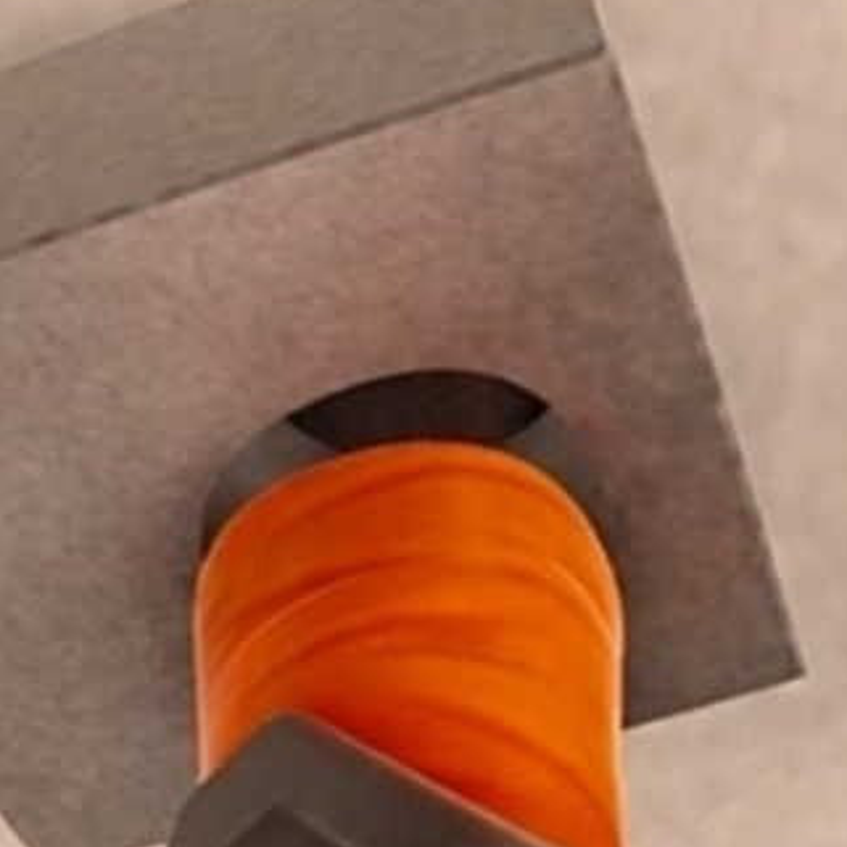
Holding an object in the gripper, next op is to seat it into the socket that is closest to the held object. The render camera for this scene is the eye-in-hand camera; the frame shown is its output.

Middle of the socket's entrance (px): (408, 546)
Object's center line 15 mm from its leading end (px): (404, 746)
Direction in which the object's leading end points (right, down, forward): [-0.07, -0.50, 0.86]
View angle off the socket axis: 39°
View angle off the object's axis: 42°
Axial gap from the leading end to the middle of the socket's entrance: 5.8 mm
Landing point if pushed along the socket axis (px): (408, 548)
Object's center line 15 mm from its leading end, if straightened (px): (408, 741)
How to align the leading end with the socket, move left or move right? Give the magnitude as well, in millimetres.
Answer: 0.0 mm
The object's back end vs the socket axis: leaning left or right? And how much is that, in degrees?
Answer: Left, 1°
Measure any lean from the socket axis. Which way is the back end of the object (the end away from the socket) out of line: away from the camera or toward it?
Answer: Away from the camera
